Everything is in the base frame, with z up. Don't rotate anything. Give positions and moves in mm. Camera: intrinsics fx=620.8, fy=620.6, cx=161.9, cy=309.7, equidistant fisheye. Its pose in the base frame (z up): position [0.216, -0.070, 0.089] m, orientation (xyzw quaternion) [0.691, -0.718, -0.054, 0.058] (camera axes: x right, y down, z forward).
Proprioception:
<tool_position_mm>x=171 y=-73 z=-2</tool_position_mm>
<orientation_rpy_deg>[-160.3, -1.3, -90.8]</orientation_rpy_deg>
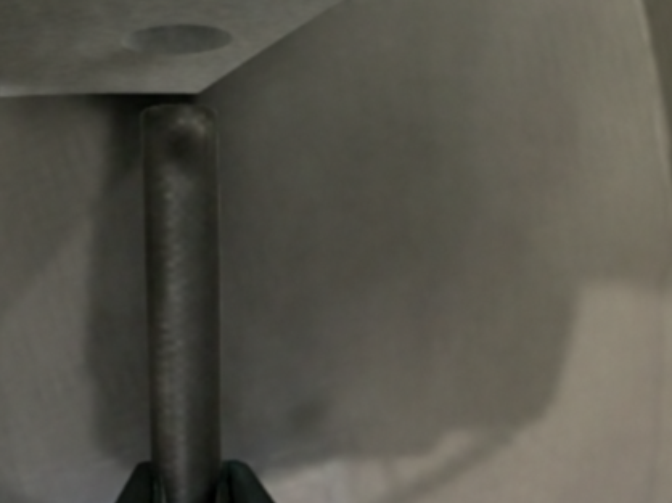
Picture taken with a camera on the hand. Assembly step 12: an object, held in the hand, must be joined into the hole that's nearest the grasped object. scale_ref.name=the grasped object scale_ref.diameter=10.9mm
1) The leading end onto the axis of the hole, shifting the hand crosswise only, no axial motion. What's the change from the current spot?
x=0 y=0 z=4
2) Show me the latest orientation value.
[-160.3, -1.3, -90.8]
